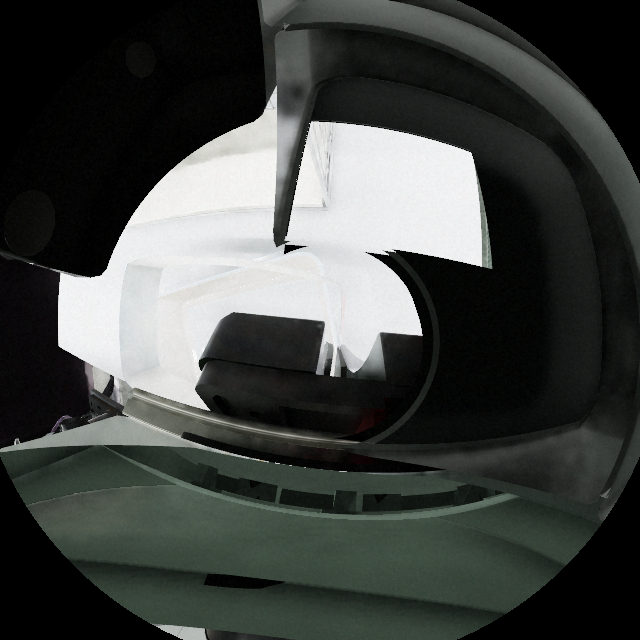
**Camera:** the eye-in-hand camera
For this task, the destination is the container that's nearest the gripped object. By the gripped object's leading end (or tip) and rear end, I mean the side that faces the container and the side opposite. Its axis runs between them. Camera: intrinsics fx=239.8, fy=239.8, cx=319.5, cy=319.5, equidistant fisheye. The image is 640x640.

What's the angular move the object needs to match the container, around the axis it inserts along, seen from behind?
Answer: 19 degrees counterclockwise
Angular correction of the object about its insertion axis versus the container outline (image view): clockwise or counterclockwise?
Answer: counterclockwise
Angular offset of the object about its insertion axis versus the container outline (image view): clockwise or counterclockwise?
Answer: clockwise
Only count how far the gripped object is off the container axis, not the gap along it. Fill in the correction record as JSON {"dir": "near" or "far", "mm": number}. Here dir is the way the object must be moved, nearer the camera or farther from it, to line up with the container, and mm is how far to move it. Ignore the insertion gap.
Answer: {"dir": "far", "mm": 11}
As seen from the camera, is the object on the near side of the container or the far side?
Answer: near
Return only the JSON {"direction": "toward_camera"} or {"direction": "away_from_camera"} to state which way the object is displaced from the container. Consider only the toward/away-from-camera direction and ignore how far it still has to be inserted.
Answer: {"direction": "toward_camera"}
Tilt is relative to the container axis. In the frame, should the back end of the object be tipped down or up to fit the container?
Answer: up
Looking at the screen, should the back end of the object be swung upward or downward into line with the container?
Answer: upward
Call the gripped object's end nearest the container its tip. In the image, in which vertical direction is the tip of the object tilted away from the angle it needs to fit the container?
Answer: Up
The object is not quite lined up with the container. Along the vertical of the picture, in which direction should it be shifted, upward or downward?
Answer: Downward
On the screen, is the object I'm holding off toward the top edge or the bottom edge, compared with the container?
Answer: top
